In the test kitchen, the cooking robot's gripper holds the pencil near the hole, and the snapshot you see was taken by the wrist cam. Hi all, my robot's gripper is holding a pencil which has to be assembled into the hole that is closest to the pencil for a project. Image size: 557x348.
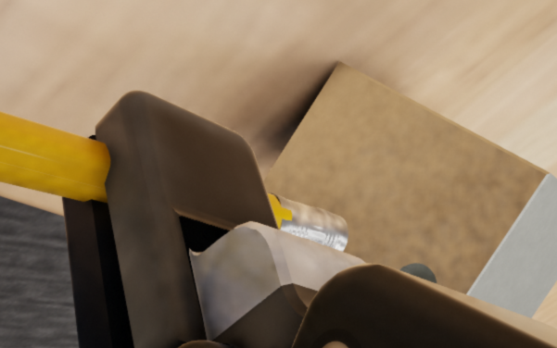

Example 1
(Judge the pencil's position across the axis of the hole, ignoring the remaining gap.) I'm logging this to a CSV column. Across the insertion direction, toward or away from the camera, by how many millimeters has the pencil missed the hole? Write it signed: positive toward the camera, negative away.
1.8

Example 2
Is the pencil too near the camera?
Yes

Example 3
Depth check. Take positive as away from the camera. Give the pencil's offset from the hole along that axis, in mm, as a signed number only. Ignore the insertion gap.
-1.8

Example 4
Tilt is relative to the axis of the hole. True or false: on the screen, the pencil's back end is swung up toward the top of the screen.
False

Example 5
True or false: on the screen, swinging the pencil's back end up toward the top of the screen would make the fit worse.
False

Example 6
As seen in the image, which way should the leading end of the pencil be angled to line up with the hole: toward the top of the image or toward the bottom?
bottom

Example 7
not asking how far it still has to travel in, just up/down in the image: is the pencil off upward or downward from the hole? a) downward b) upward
b

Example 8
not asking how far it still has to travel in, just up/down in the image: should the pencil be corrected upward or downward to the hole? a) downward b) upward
a

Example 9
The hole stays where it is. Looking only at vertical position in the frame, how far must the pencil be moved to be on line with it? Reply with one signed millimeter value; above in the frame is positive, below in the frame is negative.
-2.1 mm
